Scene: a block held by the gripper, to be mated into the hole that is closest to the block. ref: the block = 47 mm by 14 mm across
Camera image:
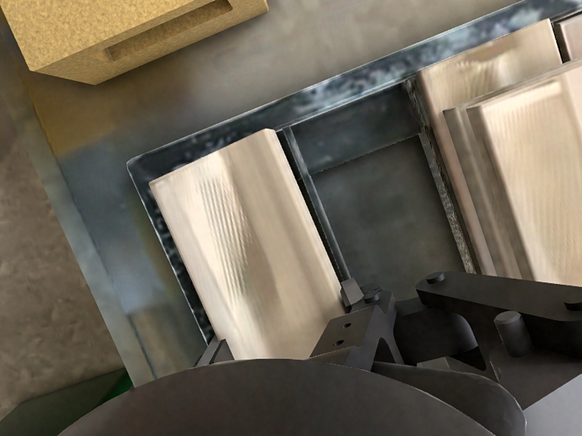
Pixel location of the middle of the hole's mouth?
(163, 32)
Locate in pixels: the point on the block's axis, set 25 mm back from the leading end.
(239, 220)
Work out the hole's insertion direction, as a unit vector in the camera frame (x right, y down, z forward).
[-0.36, -0.92, -0.14]
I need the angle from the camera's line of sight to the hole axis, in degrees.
73°
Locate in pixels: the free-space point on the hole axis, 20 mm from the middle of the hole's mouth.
(186, 88)
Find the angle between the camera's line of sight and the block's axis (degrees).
83°
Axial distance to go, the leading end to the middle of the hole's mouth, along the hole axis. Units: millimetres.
44.5 mm
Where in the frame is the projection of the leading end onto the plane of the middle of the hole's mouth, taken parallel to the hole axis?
(161, 32)
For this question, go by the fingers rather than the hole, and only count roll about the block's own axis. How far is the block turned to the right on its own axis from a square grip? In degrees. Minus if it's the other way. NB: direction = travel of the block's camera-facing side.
-10
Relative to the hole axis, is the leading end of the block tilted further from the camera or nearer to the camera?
further
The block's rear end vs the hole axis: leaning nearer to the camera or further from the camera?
nearer
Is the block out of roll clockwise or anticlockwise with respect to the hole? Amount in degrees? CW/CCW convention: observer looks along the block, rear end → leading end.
anticlockwise, 6°
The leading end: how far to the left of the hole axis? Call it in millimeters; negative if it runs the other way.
0.8
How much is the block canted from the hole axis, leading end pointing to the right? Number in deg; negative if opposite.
-1
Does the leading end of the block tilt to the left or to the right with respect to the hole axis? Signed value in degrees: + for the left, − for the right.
1
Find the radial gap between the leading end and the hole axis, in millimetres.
0.8 mm
